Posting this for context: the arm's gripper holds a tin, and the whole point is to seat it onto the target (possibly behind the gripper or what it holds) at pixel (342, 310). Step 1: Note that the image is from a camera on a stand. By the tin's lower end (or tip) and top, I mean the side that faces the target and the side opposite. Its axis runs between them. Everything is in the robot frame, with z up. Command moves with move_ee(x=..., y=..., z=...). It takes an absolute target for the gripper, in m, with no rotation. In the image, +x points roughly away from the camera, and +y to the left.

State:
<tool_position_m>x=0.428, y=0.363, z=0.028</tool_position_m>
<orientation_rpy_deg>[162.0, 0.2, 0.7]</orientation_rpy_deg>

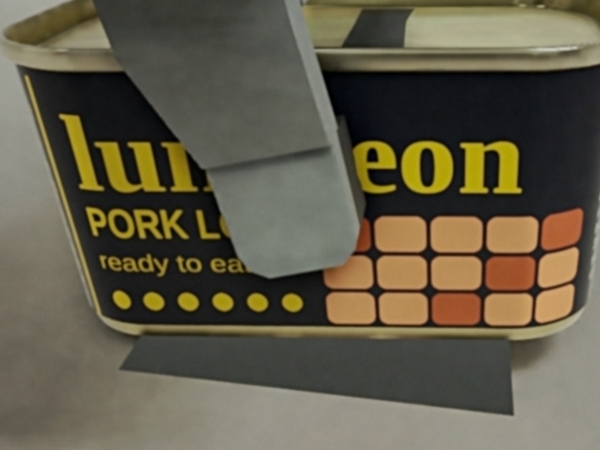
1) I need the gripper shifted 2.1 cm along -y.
move_ee(x=0.428, y=0.342, z=0.028)
